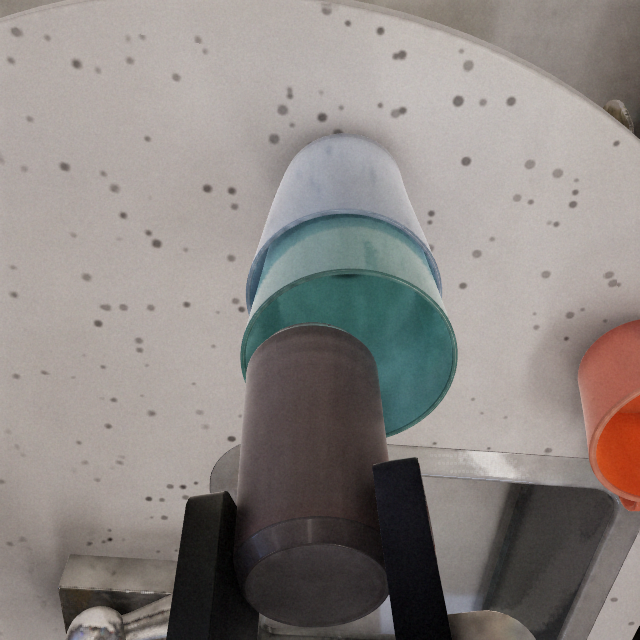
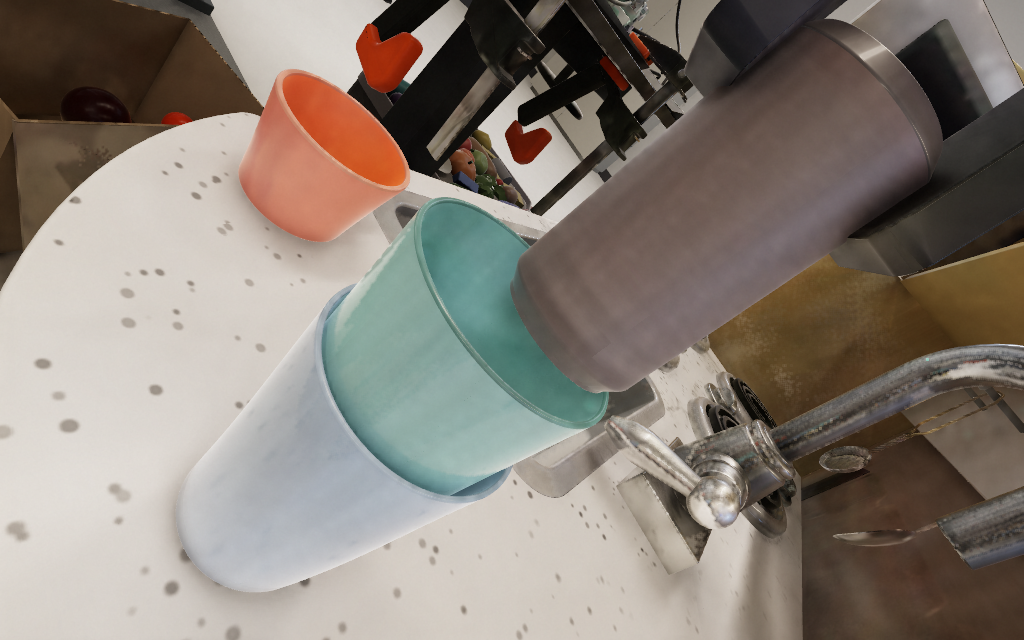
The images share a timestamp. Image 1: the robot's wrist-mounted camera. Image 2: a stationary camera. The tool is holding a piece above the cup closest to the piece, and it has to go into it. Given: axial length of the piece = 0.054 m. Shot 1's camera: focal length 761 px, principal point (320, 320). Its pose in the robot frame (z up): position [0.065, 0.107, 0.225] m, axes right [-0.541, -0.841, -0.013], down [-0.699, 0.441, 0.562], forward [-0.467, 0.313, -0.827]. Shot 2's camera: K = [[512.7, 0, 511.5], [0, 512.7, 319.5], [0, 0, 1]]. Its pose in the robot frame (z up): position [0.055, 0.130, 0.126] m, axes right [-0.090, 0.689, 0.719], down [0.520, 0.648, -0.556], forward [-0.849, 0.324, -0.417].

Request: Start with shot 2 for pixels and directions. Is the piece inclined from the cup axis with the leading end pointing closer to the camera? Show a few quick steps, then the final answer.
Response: If it were straight, the piece would be seen about 69° from end-on
It's seen about 73° from end-on
Its back end leans 73 - 69 = 4° farther from the camera, so its leading end points closer to the camera
=> Yes

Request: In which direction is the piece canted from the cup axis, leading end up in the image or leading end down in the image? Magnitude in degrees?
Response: Down, 1°

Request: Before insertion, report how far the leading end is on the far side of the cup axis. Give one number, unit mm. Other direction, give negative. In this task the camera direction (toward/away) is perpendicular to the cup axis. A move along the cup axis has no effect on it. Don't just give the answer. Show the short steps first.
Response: Shot 2: leading end at (558, 332), cup at (522, 305)
Shot 1: leading end at (311, 365), cup at (348, 362)
Let g be the gap along the axis, d the offset away from shot 2's camera, and s the offset downward in shot 2
s ≈ 7.5 mm
In shot 2 it looks 1.9 mm out along the axis: 0.92 g + 0.39 d - 0.02 s = 1.9
In shot 1 it looks 0.4 mm out along the axis: 0.61 g + 0.79 d + 0.1 s = 0.4
Solving: g = 3.6 mm, d = -3.2 mm
=> -3.2

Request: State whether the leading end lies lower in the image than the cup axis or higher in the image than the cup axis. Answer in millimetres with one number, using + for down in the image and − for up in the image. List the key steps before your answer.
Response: Leading end at (558, 332), cup at (522, 305)
Gap along the axis ≈ 3.6 mm
Pushed straight in, it lands at (542, 344)
Its miss has a component of 43.5 px down in the image
Scale that way ≈ 5.77 px/mm
Offset = 43.5 / 5.77 = 7.5 mm
=> 7.5
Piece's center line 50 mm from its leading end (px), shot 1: (316, 567)
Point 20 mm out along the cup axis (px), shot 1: (350, 423)
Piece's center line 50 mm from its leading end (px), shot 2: (842, 115)
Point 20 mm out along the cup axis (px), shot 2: (612, 234)
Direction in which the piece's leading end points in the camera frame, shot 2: [-0.73, 0.59, 0.35]
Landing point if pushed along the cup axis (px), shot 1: (312, 355)
